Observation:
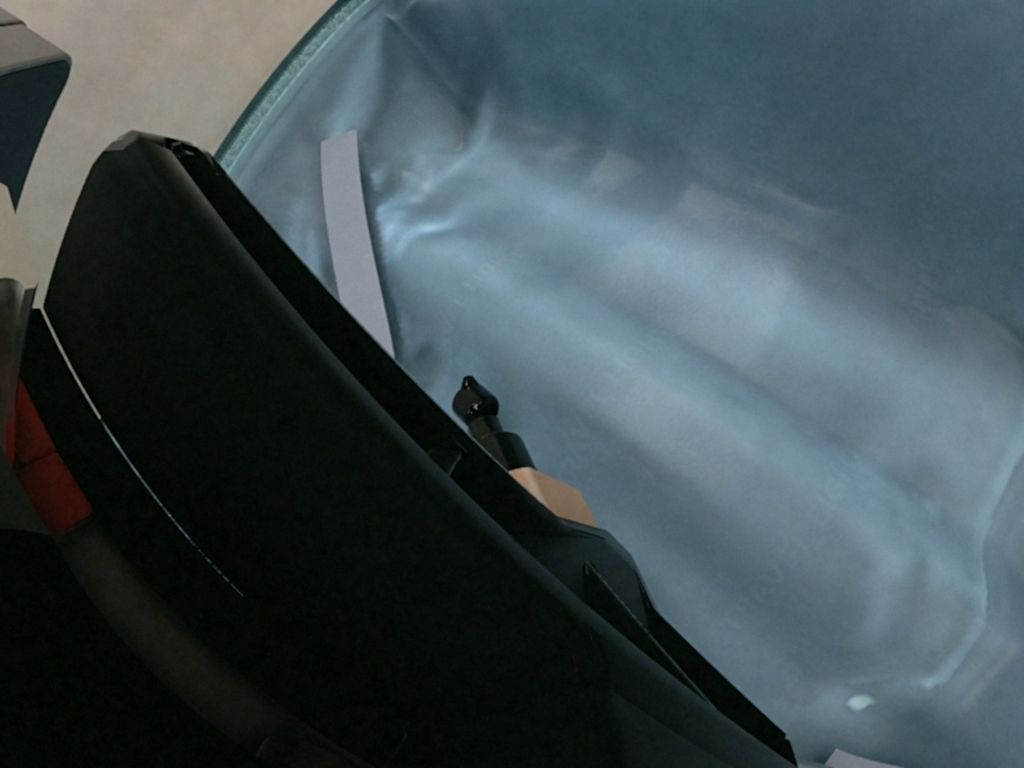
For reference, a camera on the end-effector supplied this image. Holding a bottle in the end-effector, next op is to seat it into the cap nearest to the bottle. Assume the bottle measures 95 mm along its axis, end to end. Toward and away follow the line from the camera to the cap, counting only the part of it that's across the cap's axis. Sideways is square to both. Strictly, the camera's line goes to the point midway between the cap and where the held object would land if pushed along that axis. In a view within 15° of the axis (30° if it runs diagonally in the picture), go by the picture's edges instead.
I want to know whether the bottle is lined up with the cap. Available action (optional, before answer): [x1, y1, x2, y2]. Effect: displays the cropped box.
[400, 360, 530, 490]
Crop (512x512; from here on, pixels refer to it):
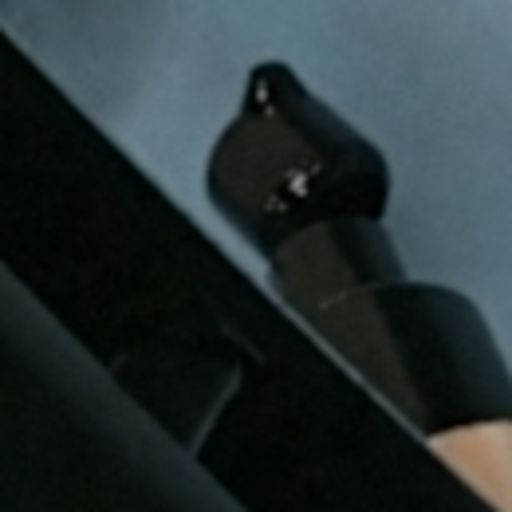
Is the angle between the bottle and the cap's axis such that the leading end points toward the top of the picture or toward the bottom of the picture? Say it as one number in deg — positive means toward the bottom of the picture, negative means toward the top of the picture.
-18
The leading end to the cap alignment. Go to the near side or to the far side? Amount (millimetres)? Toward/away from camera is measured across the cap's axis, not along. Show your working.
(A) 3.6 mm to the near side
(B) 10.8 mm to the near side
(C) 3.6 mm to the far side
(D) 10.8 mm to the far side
Leading end at (330, 265), cap at (339, 222)
Gap along the axis ≈ 9.6 mm
Pushed straight in, it lands at (262, 200)
Its miss has a component of 70.7 px to the near side
Scale that way ≈ 6.57 px/mm
Offset = 70.7 / 6.57 = 10.8 mm
=> D
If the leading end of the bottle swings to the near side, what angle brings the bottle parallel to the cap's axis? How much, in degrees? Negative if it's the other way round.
9
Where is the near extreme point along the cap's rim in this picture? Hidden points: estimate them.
(313, 197)
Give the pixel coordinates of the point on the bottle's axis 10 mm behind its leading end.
(368, 355)
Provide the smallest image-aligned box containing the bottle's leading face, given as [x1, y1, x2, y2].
[264, 216, 395, 311]
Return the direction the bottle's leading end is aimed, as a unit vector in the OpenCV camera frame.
[-0.33, -0.65, 0.68]
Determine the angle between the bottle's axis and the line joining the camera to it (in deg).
51
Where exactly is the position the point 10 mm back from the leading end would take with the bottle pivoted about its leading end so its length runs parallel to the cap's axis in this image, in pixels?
(407, 337)
